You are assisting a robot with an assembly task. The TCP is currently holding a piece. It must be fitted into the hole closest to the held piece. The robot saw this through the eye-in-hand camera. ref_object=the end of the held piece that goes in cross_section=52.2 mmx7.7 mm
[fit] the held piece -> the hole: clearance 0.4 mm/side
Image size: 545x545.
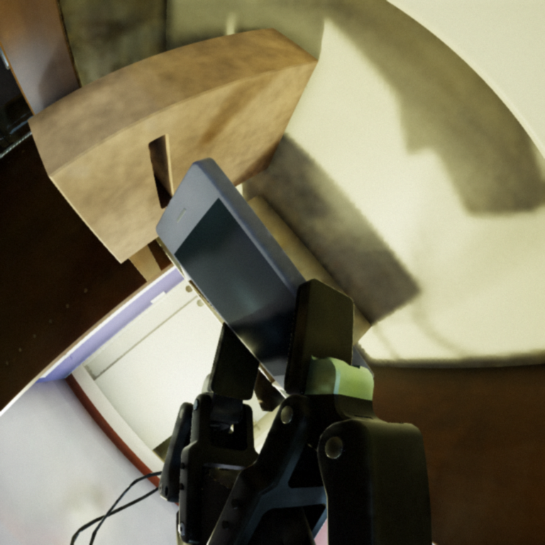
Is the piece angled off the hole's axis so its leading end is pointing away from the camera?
no
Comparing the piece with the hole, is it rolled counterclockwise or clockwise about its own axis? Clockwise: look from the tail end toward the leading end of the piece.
clockwise
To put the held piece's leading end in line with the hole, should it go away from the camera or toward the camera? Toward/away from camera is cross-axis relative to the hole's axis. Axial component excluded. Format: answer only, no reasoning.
away
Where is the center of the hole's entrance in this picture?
(163, 177)
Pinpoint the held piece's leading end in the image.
(176, 195)
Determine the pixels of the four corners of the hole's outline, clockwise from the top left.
(147, 143), (168, 132), (174, 201), (161, 209)
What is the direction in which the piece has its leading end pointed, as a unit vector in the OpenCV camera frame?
[-0.60, -0.79, -0.13]
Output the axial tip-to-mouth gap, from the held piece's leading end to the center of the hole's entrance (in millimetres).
12.3
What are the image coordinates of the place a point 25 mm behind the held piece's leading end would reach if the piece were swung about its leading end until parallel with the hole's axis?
(211, 241)
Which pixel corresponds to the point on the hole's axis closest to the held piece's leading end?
(178, 197)
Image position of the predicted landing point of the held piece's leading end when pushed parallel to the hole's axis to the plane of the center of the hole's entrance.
(161, 175)
